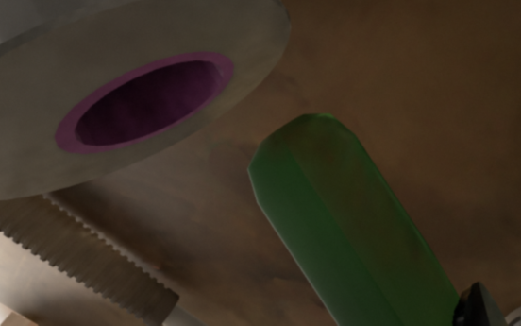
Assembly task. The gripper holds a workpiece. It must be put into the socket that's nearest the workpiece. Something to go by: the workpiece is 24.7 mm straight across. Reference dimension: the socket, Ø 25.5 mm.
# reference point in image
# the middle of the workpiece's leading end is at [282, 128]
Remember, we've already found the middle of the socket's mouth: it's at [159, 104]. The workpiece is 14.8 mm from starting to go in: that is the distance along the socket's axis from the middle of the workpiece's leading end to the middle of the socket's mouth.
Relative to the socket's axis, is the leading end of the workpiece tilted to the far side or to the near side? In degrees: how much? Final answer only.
near side, 4 deg
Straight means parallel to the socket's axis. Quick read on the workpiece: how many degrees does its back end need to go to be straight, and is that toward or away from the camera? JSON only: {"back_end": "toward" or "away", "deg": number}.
{"back_end": "toward", "deg": 4}
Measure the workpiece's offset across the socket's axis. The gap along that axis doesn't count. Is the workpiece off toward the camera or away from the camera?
away from the camera
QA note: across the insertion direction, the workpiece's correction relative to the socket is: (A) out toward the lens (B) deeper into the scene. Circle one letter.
A
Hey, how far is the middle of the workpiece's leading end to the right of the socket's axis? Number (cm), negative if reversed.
1.7
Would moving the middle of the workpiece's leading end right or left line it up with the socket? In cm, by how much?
left, 1.7 cm
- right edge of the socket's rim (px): [223, 69]
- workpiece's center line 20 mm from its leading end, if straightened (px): [336, 207]
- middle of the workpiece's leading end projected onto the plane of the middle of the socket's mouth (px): [245, 73]
